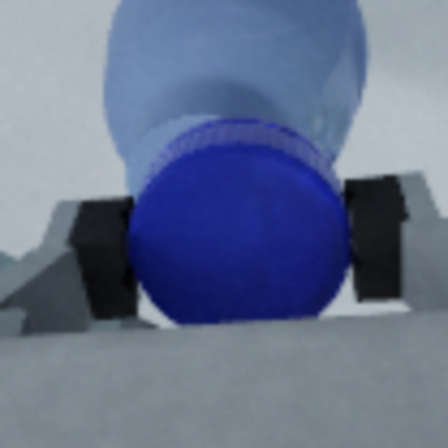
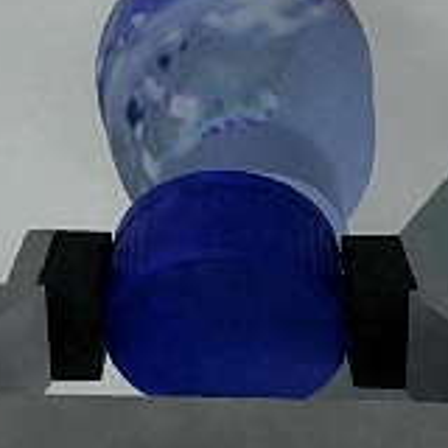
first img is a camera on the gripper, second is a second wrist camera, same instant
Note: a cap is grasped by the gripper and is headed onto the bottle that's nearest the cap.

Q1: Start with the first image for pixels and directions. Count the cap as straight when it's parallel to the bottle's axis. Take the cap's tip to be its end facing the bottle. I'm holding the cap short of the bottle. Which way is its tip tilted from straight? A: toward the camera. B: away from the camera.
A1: B

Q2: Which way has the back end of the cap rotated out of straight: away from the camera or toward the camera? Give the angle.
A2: Toward the camera, 11°

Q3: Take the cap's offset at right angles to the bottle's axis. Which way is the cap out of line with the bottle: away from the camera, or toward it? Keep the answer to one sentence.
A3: It is out of line away from the camera.

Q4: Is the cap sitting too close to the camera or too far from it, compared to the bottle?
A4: Too far

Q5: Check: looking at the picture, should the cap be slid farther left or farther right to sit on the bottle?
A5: Farther left

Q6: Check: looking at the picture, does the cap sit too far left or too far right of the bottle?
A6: Too far right

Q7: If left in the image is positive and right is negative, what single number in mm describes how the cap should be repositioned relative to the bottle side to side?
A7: +6.9 mm
